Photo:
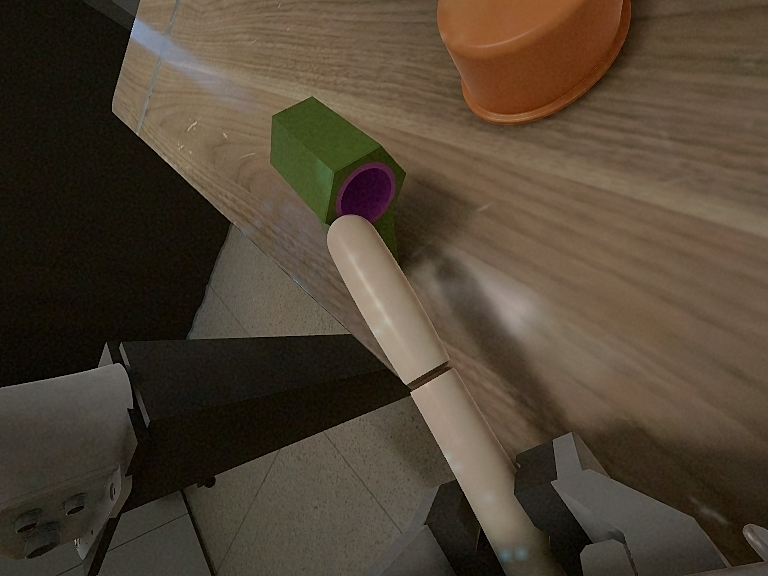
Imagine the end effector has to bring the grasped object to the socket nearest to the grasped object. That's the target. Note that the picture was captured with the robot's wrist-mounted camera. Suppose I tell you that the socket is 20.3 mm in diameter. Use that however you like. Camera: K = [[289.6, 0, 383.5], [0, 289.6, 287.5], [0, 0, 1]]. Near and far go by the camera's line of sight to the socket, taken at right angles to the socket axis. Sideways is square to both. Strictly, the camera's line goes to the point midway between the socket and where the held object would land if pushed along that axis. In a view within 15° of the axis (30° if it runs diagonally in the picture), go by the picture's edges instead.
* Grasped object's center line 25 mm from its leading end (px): (376, 283)
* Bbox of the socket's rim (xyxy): [341, 168, 391, 223]
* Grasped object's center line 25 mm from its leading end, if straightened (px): (386, 268)
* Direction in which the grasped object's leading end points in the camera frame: [-0.47, -0.82, 0.33]
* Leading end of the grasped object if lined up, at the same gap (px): (370, 200)
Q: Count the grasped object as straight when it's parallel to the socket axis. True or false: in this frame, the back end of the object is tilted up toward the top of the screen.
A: False
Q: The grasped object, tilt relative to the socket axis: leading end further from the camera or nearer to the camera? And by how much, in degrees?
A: 7.2° nearer
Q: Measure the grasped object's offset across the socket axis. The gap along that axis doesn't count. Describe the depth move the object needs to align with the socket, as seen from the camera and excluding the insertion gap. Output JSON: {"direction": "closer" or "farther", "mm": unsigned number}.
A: {"direction": "farther", "mm": 3.2}
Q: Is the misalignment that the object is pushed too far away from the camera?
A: No
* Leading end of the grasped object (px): (341, 221)
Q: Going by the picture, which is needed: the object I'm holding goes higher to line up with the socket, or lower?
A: higher
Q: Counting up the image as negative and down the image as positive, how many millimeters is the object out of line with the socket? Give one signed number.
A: +11.7 mm
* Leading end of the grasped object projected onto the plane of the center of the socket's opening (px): (338, 218)
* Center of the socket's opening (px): (367, 197)
